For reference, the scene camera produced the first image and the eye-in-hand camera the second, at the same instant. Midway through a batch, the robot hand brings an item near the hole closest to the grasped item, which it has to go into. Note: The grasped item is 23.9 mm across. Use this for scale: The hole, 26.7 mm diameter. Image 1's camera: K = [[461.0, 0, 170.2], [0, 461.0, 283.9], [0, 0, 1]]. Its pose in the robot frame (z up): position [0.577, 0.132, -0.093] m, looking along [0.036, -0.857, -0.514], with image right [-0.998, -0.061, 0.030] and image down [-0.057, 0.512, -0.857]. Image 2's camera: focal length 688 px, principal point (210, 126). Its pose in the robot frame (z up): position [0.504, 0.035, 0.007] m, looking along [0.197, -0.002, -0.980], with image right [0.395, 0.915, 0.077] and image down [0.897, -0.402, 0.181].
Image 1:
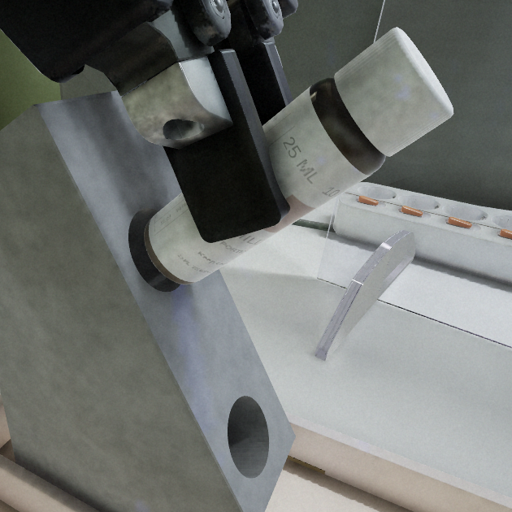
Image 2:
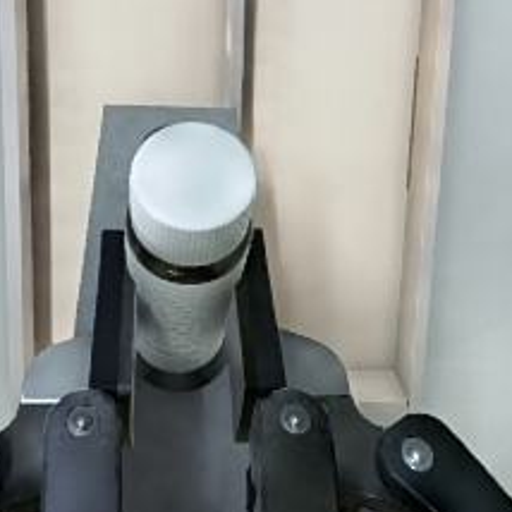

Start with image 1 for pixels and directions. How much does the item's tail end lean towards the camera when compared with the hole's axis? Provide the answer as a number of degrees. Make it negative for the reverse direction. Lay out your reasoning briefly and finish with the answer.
If it were straight, the item would be seen about 54° from end-on
It's seen about 52° from end-on
Its tail end leans 54 - 52 = 2° towards the camera, so its leading end points away from the camera
Answer: 2
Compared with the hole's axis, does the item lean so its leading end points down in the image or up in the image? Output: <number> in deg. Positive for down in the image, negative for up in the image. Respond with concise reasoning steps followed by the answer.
Leading end at (171, 251)
50 mm back along its center line: (308, 153)
If it were straight, that would be at (331, 195)
The difference has a component of 46.7 px up in the image
At about 4.23 px/mm, that's 46.7 / 4.23 = 11.0 mm
Its tail end leans asin(11.0 / 50) = 13° that way, so its leading end points down in the image
Answer: 13
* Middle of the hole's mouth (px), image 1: (159, 249)
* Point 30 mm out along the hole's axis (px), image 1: (242, 219)
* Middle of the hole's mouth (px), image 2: (179, 342)
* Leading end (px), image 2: (177, 328)
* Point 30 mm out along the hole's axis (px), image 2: (183, 273)
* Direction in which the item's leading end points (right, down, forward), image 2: [-0.07, 0.57, 0.82]
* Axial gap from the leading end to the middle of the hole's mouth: 3.7 mm
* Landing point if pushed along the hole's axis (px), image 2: (177, 335)
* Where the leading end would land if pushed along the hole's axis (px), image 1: (162, 255)
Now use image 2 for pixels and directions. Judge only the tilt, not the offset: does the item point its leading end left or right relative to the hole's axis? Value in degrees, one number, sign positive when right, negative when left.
-1
